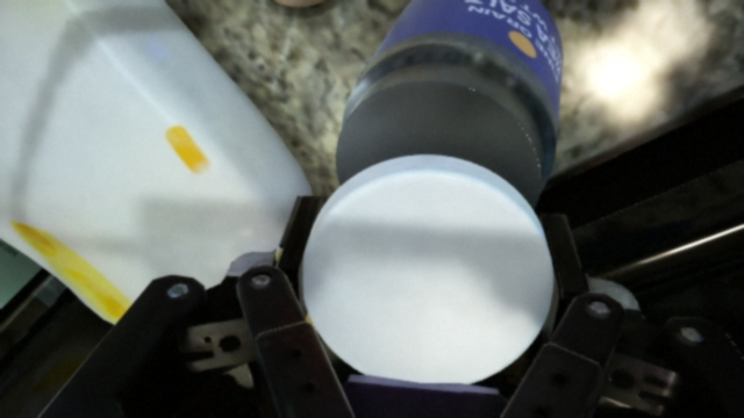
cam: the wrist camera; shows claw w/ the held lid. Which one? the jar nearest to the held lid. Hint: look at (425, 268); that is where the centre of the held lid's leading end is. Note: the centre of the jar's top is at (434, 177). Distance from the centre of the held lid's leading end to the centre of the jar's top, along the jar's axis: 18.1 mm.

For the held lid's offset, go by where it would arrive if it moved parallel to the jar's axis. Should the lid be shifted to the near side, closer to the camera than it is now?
Yes
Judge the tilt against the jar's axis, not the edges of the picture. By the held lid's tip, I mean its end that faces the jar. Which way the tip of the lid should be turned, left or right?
It should be turned to the right.
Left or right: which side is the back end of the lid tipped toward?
Right
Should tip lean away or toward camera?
toward
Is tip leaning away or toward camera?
away
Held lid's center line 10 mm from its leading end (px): (426, 288)
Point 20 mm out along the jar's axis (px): (421, 221)
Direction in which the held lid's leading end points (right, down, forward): [0.08, -0.41, 0.91]
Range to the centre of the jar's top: 17.2 cm
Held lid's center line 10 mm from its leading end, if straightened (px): (419, 294)
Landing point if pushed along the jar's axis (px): (436, 227)
